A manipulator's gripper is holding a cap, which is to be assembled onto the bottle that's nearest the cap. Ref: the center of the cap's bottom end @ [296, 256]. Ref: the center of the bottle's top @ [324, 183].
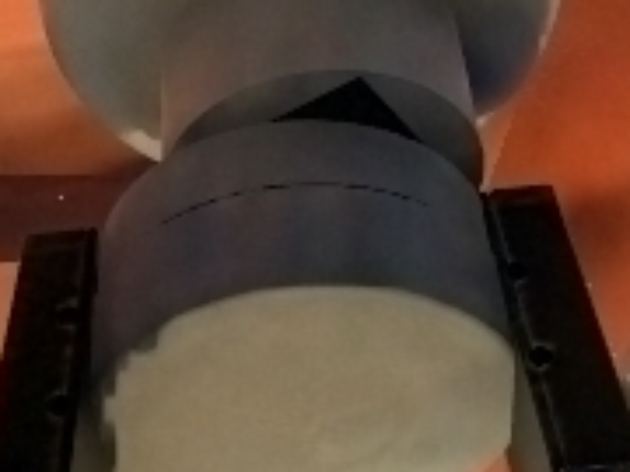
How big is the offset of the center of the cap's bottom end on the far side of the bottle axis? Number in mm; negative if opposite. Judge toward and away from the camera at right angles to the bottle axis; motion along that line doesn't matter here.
7.4

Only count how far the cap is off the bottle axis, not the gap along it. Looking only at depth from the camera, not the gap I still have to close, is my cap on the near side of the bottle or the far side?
It's on the far side.

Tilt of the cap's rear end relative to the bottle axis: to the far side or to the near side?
near side

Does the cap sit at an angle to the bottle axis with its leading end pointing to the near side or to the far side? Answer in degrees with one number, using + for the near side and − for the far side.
-2

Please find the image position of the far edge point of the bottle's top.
[333, 279]

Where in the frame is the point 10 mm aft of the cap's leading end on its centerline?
[302, 340]

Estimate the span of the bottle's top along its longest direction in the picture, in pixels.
324

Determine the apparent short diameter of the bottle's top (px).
206

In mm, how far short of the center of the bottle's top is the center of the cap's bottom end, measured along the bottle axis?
2.7 mm

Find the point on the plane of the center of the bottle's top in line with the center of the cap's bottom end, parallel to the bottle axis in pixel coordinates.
[294, 234]
